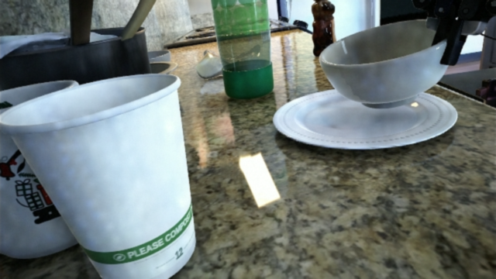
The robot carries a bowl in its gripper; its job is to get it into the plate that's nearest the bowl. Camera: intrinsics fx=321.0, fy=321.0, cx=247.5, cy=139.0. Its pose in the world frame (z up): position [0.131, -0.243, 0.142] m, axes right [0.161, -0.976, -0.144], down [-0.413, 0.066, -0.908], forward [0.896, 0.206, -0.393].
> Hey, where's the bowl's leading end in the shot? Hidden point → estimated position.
(388, 96)

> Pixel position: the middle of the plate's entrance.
(361, 111)

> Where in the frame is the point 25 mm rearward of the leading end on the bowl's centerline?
(386, 75)

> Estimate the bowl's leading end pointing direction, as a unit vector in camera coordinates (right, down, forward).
[0.30, 0.85, 0.44]

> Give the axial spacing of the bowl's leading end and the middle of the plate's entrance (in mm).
11

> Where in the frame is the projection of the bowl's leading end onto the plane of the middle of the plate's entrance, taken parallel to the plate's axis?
(388, 105)

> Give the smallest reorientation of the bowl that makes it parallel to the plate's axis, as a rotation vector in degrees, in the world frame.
[8, 5, 0]

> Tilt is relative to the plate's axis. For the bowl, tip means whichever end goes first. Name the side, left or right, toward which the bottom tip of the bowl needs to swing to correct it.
left

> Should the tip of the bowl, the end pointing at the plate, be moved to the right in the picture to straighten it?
No

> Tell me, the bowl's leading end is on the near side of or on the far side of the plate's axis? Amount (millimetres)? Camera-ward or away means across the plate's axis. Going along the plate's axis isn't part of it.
Hard to tell from this view: probably between 6 mm to the far side and 20 mm to the far side. A closer look or another angle would help.

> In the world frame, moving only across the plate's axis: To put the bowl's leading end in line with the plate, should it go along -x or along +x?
-x

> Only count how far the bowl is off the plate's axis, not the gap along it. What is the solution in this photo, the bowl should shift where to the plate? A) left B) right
A

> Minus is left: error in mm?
28 mm

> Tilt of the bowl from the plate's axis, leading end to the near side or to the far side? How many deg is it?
7° to the far side

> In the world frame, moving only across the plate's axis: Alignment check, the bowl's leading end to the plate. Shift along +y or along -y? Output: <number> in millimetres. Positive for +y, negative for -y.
31

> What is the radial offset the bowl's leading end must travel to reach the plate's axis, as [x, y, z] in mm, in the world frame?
[-11.0, 31.0, 0.0]
